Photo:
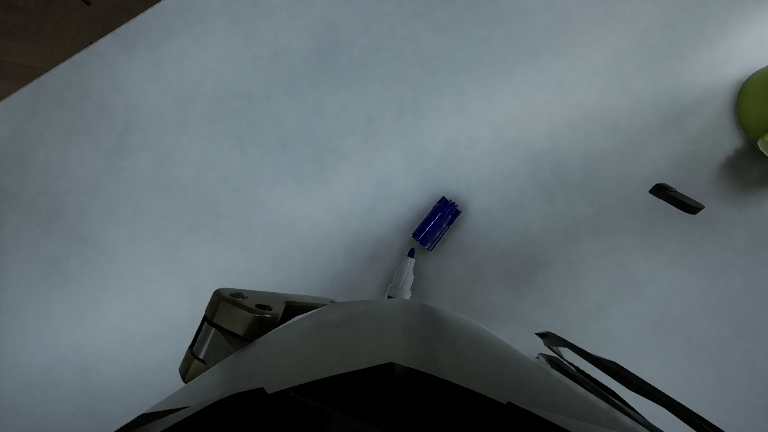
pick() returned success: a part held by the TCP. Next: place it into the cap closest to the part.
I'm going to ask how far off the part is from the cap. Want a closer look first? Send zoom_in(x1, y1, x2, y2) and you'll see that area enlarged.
zoom_in(370, 200, 470, 300)
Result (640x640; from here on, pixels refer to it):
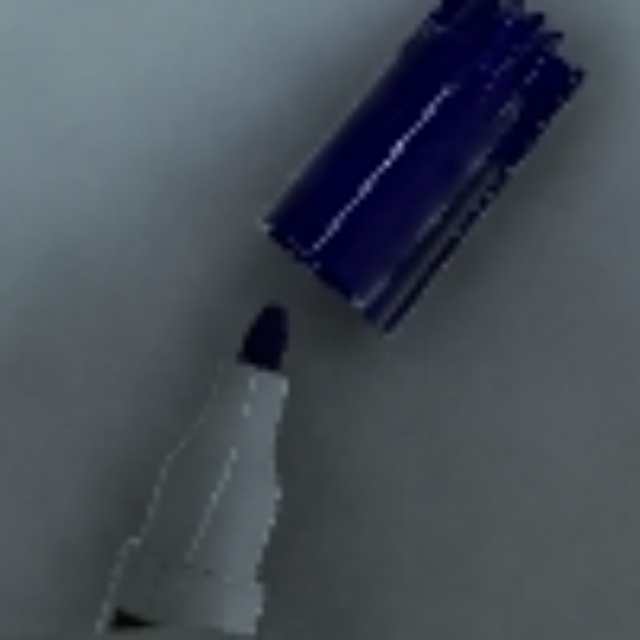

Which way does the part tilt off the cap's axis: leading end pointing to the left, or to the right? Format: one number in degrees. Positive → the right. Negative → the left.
-21

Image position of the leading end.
(278, 302)

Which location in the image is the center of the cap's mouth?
(310, 264)

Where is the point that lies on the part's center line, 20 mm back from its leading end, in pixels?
(220, 484)

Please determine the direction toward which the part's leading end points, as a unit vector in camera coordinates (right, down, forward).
[0.32, -0.93, 0.18]

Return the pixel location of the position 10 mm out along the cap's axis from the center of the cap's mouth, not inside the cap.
(254, 333)

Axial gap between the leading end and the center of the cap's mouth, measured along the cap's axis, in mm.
6 mm

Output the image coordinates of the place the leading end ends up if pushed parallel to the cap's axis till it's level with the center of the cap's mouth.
(313, 258)

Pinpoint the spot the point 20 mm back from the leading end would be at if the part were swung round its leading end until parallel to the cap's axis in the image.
(159, 448)
